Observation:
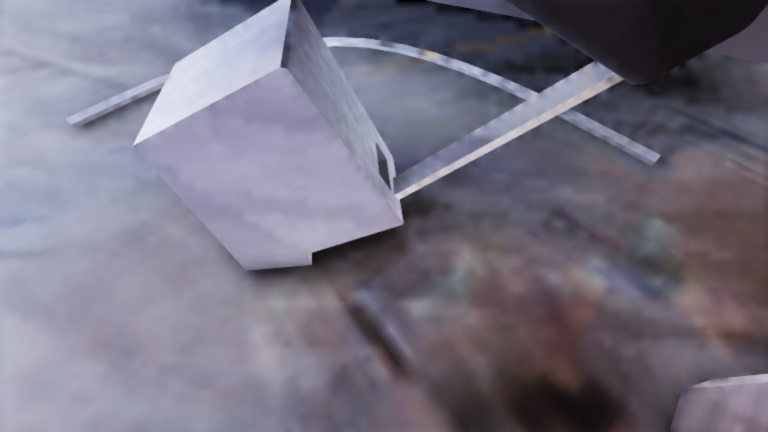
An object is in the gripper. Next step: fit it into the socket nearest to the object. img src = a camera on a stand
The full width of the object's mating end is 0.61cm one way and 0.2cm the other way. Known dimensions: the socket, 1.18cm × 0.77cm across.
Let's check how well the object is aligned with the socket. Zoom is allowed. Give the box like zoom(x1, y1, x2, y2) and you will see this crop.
zoom(360, 120, 580, 340)
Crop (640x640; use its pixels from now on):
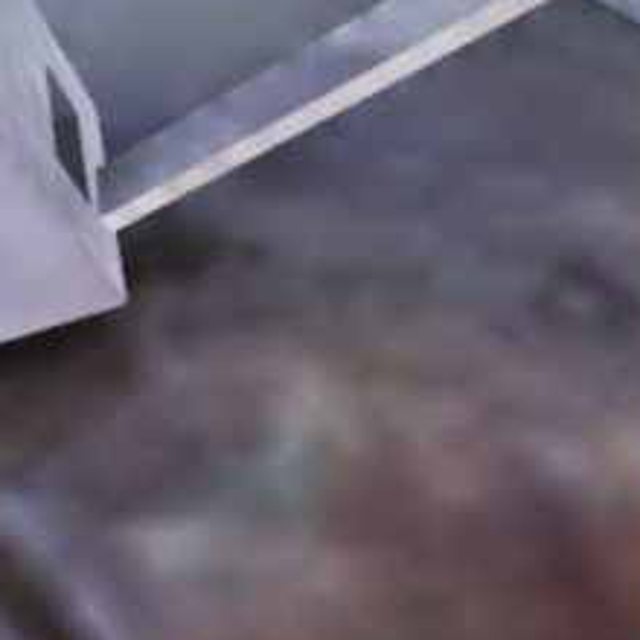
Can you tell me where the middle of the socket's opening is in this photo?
(67, 133)
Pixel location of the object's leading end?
(104, 199)
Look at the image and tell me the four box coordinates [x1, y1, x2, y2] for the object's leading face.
[95, 168, 112, 232]
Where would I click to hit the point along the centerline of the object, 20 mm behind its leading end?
(326, 79)
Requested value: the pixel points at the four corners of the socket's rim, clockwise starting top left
(44, 60), (77, 112), (91, 207), (56, 157)
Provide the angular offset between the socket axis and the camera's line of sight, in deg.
77°
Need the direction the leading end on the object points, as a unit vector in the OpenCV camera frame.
[-0.80, 0.40, 0.45]
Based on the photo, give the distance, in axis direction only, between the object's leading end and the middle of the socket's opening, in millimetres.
3 mm
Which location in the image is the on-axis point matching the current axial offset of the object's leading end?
(94, 123)
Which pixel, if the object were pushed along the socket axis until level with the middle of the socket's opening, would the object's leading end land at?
(75, 209)
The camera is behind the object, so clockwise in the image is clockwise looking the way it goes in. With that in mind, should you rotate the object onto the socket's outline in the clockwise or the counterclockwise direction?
Rotate it in the counterclockwise direction.
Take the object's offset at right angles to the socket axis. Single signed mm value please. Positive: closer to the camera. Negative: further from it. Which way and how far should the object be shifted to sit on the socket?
-7
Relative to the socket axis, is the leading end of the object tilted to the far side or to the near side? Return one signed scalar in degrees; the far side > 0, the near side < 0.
10
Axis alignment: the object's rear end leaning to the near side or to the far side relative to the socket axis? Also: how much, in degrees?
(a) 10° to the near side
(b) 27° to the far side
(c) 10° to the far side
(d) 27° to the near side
a
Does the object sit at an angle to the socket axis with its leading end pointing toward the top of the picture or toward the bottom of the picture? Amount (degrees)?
Down, 9°
